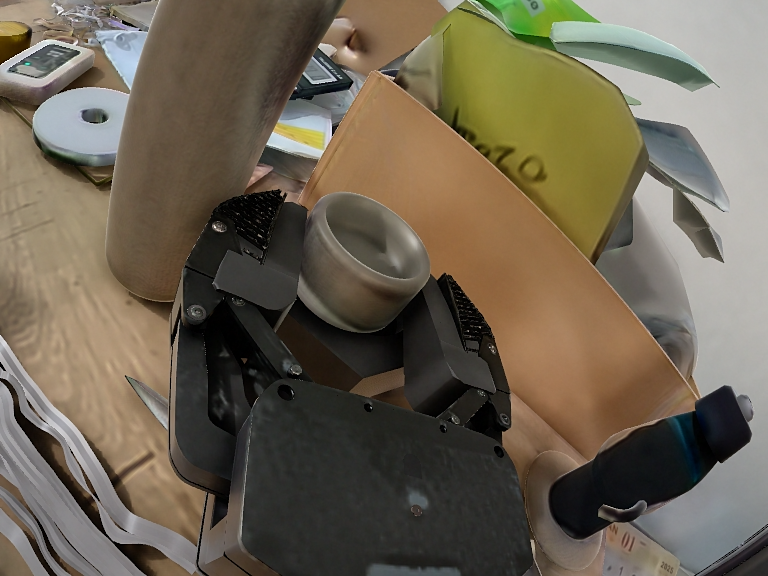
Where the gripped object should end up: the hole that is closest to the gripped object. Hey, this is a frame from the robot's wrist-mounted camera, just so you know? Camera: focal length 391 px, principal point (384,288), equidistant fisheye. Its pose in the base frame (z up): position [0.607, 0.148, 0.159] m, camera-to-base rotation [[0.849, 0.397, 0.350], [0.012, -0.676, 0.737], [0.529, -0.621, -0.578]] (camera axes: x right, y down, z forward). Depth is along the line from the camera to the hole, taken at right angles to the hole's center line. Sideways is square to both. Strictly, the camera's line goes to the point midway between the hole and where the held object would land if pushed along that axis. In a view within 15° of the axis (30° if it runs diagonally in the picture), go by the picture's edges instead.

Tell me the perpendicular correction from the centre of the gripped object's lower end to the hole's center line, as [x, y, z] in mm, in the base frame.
[12.2, 7.4, 0.0]
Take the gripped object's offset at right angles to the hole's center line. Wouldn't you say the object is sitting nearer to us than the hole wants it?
Yes
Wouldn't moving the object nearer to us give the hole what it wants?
No
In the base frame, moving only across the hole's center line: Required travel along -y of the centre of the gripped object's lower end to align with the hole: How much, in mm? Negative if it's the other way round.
-7.4
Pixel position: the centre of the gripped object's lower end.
(341,285)
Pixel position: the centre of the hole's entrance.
(362,286)
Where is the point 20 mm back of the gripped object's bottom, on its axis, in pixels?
(360,258)
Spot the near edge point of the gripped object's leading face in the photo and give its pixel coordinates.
(315,317)
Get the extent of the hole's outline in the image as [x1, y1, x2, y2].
[308, 242, 410, 336]
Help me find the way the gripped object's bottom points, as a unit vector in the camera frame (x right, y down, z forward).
[-0.52, 0.63, 0.57]
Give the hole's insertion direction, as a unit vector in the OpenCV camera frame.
[-0.53, 0.62, 0.58]
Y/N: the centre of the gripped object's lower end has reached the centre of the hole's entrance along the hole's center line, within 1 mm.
Yes
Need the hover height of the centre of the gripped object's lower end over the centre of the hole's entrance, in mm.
0.8
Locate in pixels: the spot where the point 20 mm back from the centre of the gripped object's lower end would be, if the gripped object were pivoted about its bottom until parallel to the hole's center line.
(360,258)
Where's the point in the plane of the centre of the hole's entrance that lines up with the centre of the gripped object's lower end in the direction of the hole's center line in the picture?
(340,286)
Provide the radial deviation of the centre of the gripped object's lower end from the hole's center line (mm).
14.3
